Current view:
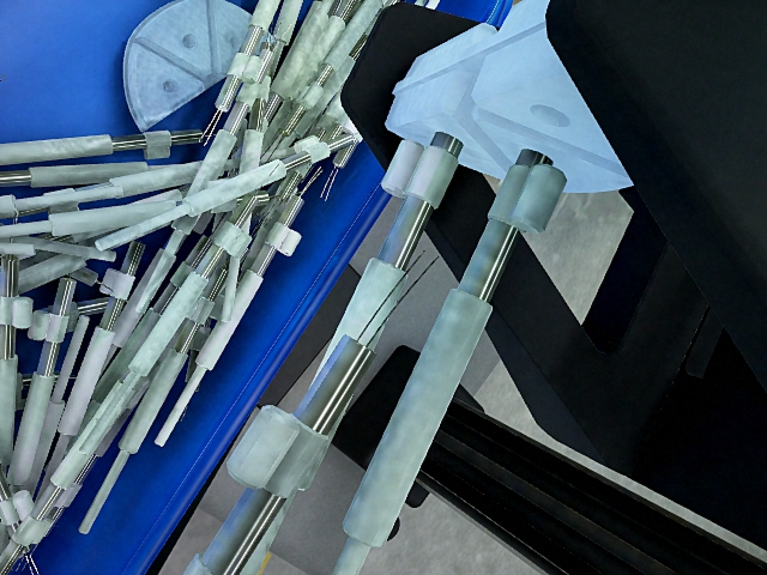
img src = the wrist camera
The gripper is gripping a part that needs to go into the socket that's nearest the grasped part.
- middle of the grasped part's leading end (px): [431, 252]
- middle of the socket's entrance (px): [551, 113]
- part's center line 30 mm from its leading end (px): [242, 549]
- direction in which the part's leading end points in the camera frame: [0.54, -0.84, 0.07]
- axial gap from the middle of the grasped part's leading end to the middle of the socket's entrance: 15.1 mm
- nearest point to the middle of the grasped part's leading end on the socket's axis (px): [478, 271]
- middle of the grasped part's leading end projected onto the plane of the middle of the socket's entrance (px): [502, 100]

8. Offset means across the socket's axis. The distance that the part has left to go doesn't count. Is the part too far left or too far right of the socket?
left

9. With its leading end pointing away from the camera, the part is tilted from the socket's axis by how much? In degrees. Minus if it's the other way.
1

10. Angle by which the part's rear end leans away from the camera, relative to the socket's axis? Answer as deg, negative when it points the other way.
-1

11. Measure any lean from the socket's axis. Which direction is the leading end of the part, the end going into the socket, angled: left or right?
right

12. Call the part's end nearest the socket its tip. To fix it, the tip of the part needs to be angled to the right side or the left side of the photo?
It needs to be angled to the left side.

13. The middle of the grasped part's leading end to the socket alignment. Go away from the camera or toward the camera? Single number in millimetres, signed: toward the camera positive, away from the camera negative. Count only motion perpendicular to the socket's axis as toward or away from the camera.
1.8

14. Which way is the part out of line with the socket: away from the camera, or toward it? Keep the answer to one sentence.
It is out of line away from the camera.
